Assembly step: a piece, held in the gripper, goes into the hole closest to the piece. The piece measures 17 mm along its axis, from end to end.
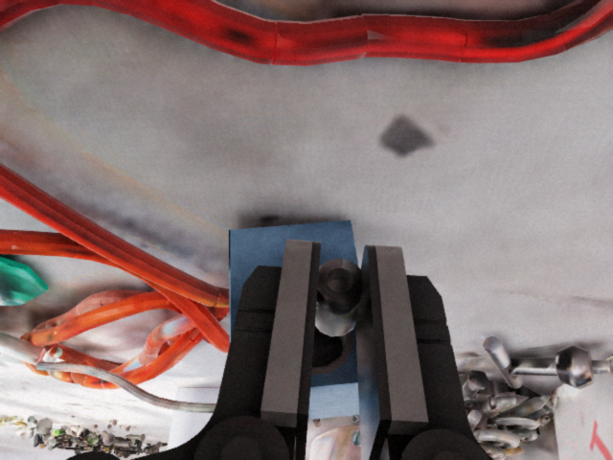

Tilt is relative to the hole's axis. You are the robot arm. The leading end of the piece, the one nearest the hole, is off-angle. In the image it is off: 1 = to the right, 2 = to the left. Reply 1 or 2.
2
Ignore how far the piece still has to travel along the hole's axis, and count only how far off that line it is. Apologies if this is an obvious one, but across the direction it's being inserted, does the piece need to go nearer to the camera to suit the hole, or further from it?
nearer
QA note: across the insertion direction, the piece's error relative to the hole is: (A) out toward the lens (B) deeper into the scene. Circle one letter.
B
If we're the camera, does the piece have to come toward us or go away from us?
toward us
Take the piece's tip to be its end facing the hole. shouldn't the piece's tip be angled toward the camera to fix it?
no
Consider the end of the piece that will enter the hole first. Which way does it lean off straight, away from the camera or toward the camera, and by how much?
Toward the camera, 4°
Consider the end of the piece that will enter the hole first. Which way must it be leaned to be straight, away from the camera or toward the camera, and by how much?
Away from the camera, 4°
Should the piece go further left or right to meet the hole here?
left
